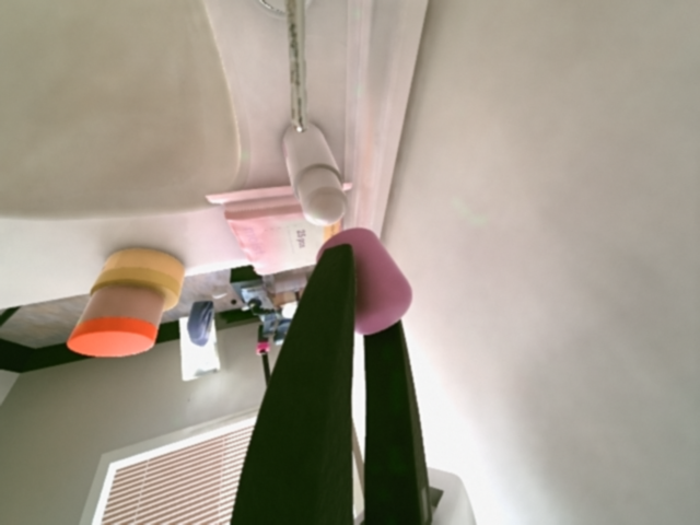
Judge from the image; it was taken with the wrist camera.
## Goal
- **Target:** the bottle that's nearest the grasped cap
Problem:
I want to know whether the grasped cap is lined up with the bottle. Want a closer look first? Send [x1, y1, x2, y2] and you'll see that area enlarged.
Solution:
[270, 190, 410, 330]
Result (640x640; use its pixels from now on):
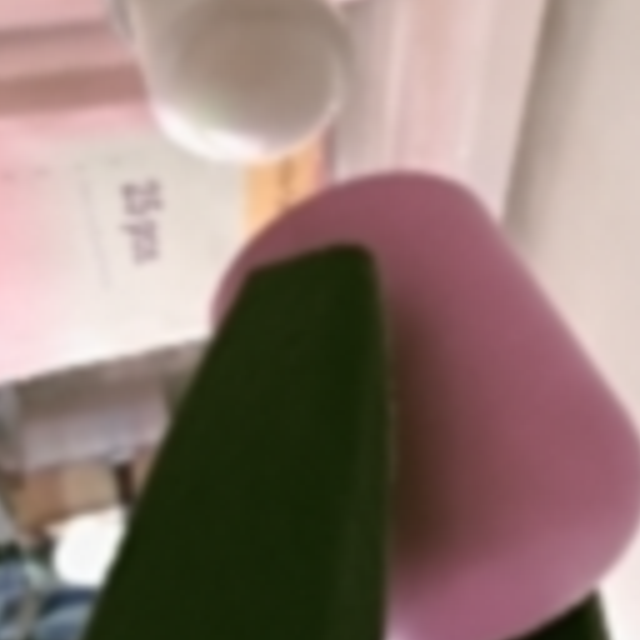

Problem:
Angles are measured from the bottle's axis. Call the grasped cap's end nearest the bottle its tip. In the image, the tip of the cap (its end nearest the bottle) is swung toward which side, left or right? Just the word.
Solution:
left

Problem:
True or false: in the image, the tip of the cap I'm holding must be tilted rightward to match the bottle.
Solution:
True

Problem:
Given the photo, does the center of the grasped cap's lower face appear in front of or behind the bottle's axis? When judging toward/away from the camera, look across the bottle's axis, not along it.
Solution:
Behind
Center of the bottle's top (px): (271, 128)
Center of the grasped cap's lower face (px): (358, 294)
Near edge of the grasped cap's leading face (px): (322, 187)
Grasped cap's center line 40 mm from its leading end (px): (512, 581)
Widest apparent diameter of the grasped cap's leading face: 310 px
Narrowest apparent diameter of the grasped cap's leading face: 198 px
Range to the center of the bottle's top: 13.8 cm
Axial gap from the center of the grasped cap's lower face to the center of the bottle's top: 31.5 mm
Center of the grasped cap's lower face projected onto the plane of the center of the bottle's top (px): (297, 128)
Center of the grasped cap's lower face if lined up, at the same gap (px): (328, 296)
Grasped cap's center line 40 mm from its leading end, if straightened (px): (470, 601)
